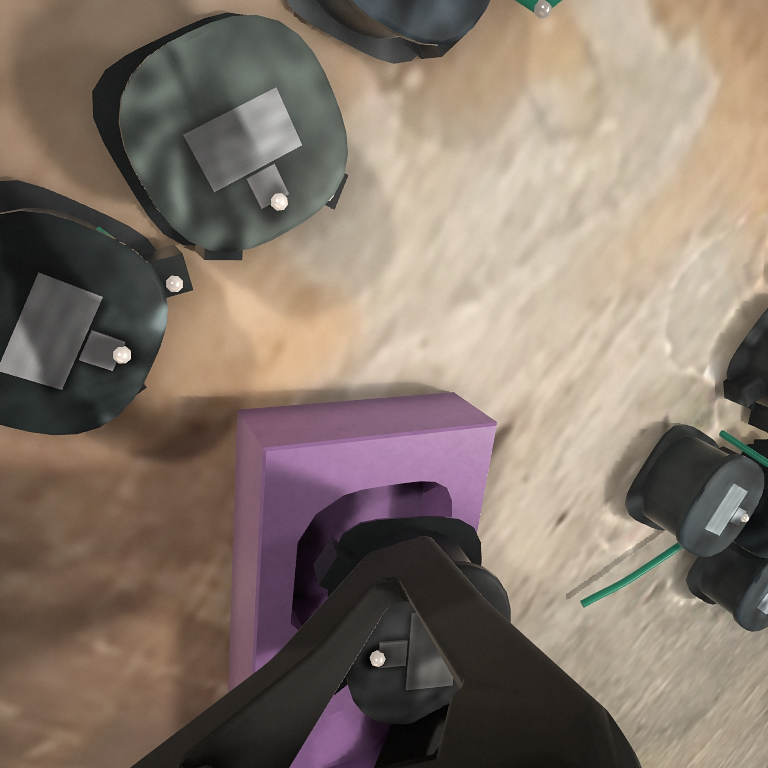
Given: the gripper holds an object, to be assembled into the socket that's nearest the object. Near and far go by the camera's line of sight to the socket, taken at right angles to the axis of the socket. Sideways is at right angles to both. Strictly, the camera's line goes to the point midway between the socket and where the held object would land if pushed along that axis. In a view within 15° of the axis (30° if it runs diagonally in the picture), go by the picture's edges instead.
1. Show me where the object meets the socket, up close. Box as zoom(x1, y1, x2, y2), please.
zoom(240, 460, 540, 760)
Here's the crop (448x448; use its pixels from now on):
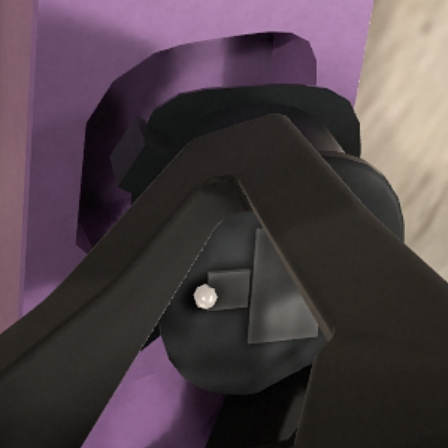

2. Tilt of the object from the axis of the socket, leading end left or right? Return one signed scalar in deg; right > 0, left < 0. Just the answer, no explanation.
7

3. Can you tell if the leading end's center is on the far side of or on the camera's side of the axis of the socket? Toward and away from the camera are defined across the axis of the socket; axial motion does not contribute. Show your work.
Leading end at [233, 196], socket at [202, 146]
Gap along the axis ≈ 7.9 mm
Pushed straight in, it lands at [210, 165]
Its miss has a component of 19.5 px away from the camera
Scale that way ≈ 4.72 px/mm
Offset = 19.5 / 4.72 = 4.1 mm
Final answer: far side

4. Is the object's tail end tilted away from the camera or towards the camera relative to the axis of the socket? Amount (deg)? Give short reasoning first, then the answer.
Leading end at [233, 196]
20 mm back along its center line: [271, 278]
If it were straight, that would be at [302, 289]
The difference has a component of 24.1 px towards the camera
At about 4.94 px/mm, that's 24.1 / 4.94 = 4.9 mm
Its tail end leans asin(4.9 / 20) = 14° that way, so its leading end points away from the camera
Final answer: 14 degrees towards
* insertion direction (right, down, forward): [-0.44, -0.35, 0.83]
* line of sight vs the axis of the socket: 44 degrees
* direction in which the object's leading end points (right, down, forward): [-0.23, -0.23, 0.95]
